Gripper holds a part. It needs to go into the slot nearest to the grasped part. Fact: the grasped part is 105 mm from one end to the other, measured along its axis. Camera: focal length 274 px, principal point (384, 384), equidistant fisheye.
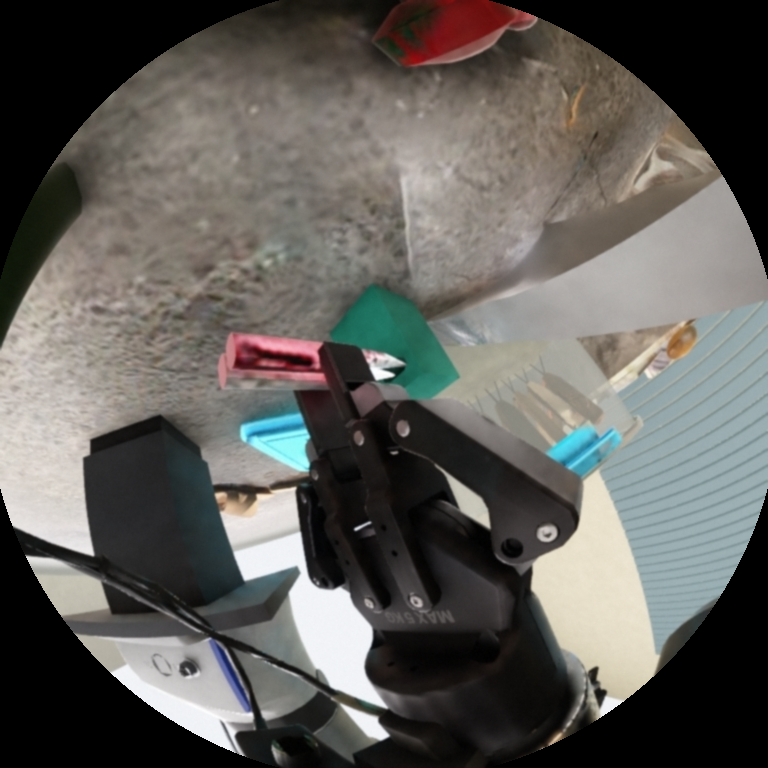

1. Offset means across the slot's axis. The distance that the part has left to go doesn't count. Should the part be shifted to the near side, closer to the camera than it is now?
No

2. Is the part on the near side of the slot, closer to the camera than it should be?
Yes

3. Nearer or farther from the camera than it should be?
nearer
